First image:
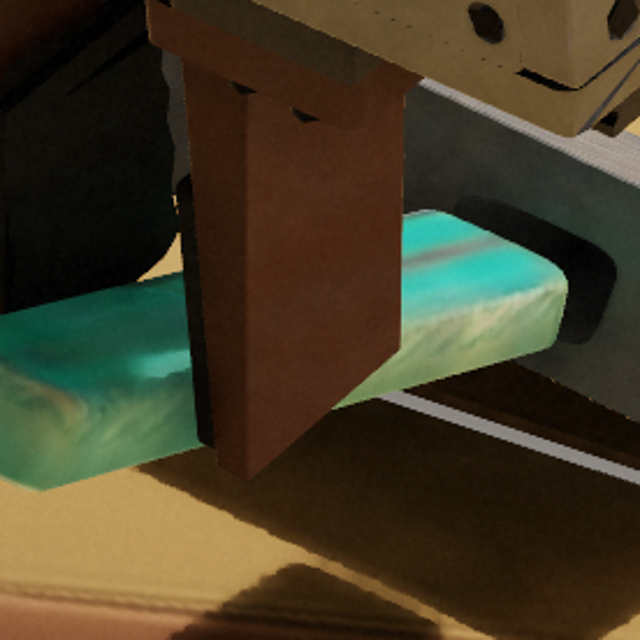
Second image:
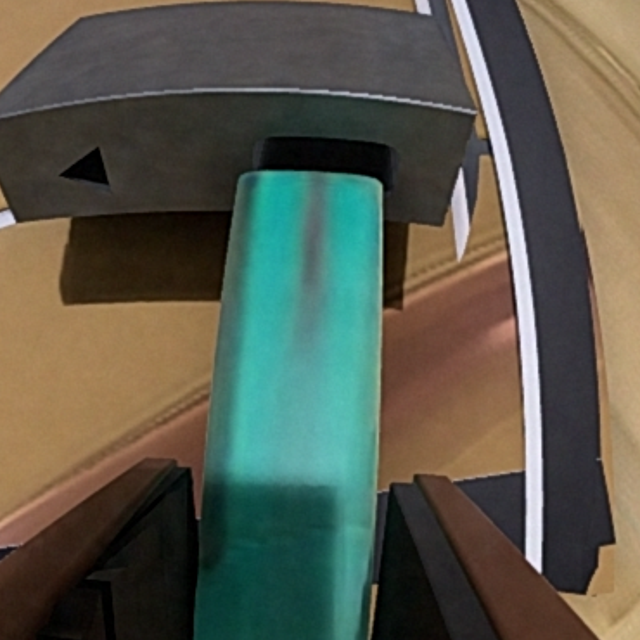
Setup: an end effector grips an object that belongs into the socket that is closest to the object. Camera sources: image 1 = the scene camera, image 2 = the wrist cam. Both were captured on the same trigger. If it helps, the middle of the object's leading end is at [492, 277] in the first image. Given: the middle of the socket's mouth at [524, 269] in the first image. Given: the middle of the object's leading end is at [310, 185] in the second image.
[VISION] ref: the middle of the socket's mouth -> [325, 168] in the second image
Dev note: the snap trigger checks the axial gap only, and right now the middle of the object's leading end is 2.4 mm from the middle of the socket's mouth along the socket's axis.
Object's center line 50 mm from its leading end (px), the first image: [234, 345]
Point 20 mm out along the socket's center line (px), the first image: [439, 251]
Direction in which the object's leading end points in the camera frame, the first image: [0.55, -0.12, 0.82]
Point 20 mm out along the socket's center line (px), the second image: [320, 245]
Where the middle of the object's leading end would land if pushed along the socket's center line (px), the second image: [311, 177]
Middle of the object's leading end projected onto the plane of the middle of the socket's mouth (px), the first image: [502, 279]

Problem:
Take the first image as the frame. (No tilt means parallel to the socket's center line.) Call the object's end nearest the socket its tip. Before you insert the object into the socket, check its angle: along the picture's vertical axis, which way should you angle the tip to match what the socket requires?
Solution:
Down

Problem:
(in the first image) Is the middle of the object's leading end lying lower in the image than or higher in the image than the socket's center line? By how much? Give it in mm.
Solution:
Lower, 1.6 mm

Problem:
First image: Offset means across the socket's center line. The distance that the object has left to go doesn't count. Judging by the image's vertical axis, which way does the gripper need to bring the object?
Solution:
Up

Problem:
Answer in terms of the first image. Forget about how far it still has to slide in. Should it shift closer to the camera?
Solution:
Yes

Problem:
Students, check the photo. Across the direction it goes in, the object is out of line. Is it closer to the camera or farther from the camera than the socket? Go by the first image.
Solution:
Farther

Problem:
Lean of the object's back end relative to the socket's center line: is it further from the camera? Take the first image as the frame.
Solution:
Yes

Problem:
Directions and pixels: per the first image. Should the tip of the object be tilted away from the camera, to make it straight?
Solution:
Yes
